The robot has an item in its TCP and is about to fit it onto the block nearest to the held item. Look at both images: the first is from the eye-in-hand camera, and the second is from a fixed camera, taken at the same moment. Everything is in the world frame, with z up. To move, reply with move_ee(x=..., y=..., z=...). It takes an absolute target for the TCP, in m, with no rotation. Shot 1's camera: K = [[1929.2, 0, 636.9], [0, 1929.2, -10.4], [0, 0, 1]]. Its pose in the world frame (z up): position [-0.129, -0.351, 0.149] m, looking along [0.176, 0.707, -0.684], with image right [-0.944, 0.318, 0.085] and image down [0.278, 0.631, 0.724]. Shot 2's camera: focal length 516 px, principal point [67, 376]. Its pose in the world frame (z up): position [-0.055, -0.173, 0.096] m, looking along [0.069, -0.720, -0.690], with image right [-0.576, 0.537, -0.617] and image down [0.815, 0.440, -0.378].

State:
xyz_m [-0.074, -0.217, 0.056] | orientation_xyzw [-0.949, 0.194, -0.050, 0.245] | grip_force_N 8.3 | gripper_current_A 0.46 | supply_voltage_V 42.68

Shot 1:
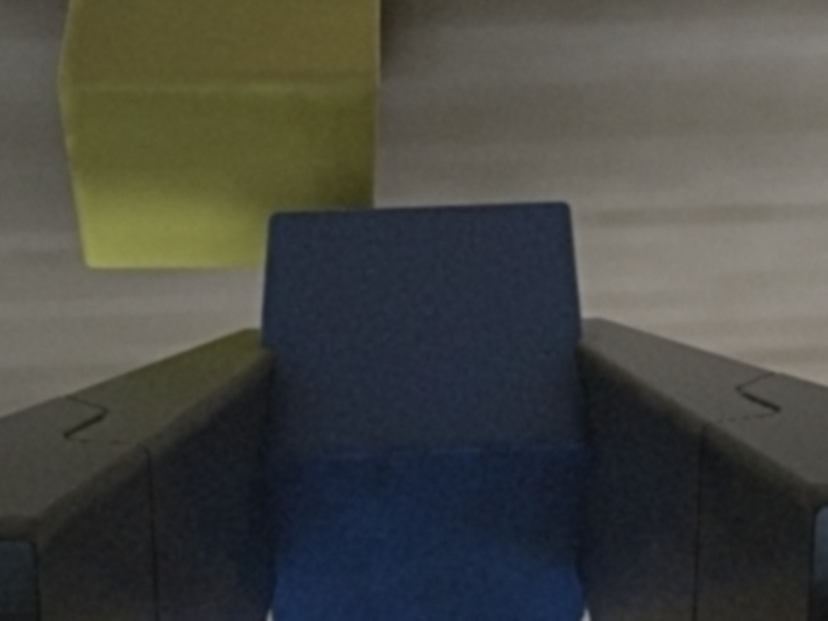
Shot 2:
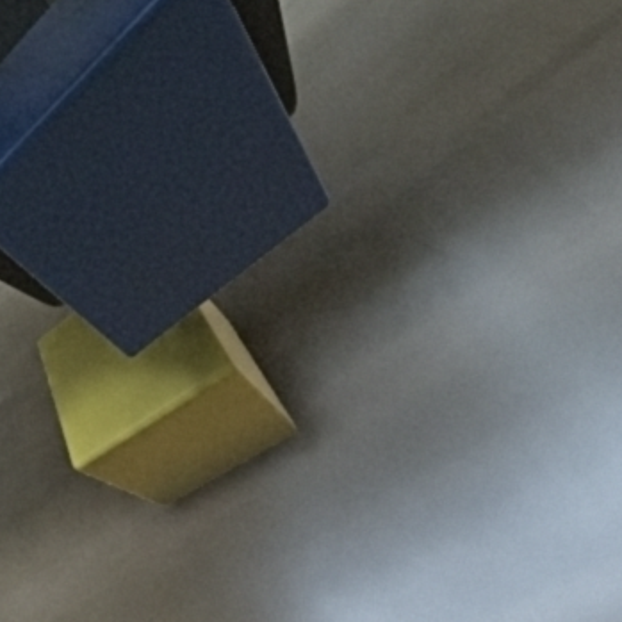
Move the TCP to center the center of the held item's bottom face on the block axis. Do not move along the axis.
move_ee(x=-0.058, y=-0.226, z=0.056)
